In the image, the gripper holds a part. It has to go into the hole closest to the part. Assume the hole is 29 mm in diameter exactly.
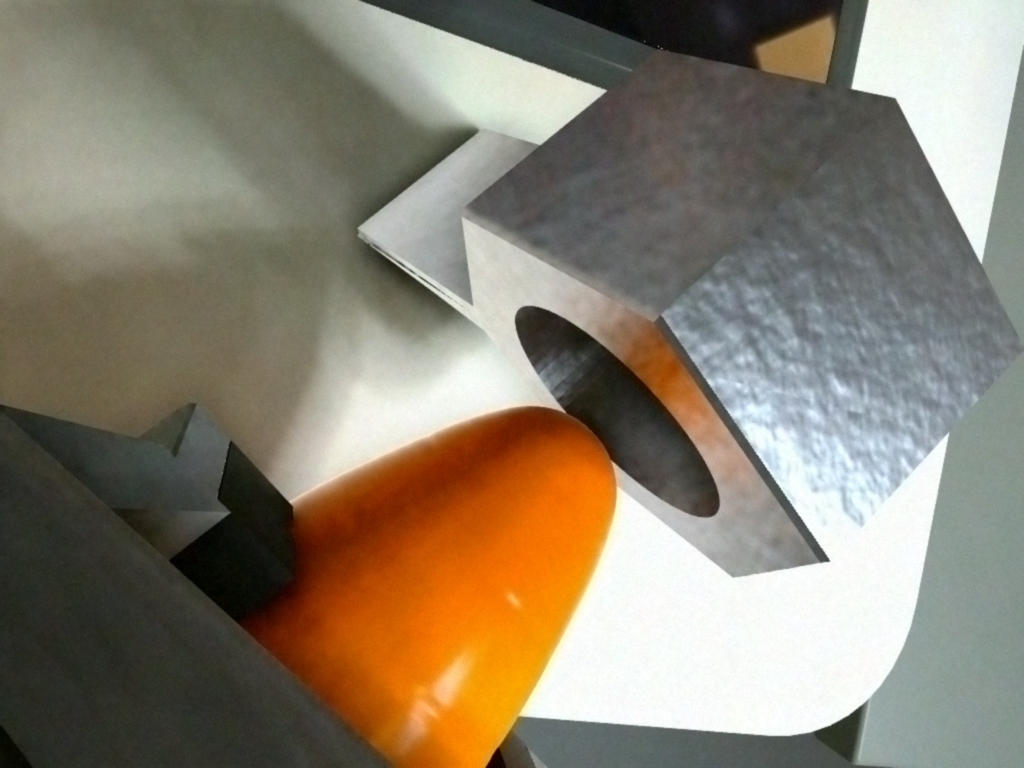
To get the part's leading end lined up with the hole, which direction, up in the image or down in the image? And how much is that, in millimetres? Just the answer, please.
0 mm
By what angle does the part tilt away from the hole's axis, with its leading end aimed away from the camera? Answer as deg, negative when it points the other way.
-1
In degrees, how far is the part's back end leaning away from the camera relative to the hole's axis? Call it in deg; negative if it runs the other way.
1
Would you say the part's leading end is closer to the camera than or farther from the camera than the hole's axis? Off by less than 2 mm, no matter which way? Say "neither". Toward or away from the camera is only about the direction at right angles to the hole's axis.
farther
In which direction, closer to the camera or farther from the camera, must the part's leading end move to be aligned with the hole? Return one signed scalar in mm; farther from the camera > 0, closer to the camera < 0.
-8
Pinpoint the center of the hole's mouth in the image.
(609, 414)
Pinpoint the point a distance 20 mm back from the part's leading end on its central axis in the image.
(461, 555)
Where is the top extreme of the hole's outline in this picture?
(515, 315)
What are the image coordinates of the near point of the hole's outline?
(643, 382)
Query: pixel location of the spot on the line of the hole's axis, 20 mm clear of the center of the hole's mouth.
(468, 547)
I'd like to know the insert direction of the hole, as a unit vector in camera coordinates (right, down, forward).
[0.73, -0.65, 0.20]
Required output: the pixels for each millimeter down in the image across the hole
9.6
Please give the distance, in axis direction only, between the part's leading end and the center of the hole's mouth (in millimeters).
1
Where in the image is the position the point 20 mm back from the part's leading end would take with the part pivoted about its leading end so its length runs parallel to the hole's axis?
(462, 556)
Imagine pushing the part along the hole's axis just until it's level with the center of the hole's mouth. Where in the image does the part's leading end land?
(598, 428)
